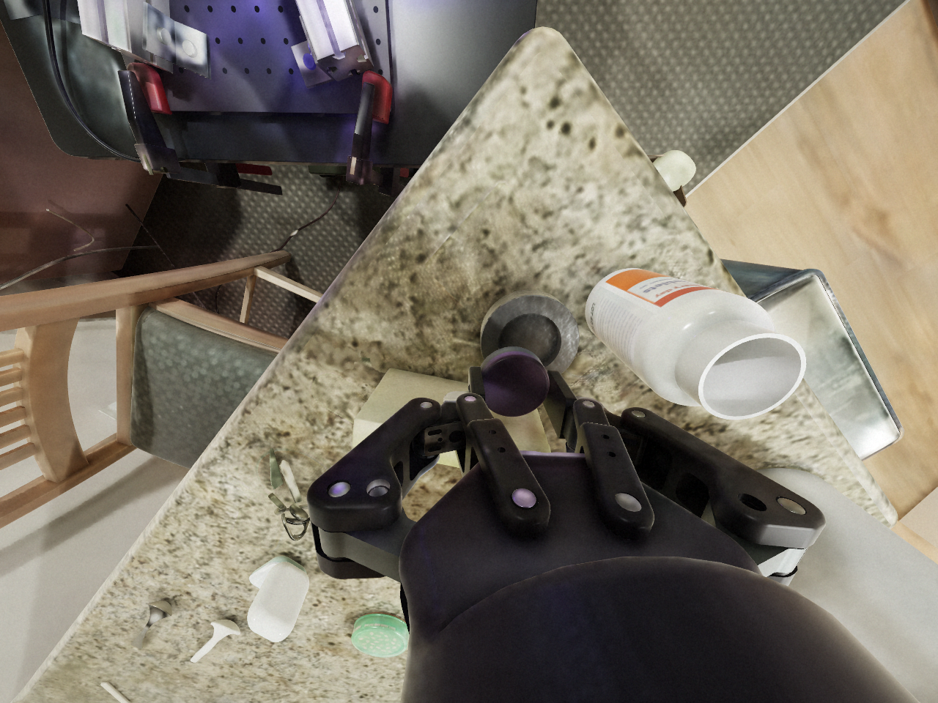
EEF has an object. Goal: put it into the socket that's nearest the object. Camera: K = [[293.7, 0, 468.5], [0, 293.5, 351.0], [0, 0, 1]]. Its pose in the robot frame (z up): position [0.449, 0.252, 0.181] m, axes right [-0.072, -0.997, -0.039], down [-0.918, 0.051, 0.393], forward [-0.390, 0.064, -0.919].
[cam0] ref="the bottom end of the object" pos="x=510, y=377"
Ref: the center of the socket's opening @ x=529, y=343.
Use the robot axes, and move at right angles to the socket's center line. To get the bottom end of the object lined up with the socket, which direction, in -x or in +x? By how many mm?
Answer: +x, 10.4 mm
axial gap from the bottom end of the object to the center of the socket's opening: 25.0 mm
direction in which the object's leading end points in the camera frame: [-0.03, -0.38, 0.93]
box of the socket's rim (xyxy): [498, 313, 561, 371]
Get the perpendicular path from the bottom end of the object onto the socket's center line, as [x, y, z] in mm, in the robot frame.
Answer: [10.4, -14.6, 0.0]
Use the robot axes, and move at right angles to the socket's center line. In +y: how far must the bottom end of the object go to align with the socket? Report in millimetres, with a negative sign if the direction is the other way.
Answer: -14.6
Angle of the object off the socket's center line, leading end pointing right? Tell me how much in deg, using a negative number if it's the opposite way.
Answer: -3.8
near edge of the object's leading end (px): x=501, y=347
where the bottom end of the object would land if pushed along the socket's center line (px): x=507, y=359
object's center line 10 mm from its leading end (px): x=513, y=385
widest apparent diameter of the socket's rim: 64 px
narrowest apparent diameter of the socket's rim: 57 px
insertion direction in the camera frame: [0.04, -0.39, 0.92]
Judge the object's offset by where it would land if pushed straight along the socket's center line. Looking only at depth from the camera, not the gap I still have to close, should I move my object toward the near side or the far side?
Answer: Toward the near side.
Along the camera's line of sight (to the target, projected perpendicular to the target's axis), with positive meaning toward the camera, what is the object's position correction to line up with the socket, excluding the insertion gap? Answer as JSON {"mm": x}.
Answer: {"mm": 6.5}
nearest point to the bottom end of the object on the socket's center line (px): x=535, y=359
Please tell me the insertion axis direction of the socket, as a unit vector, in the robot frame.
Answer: [0.00, 0.00, -1.00]
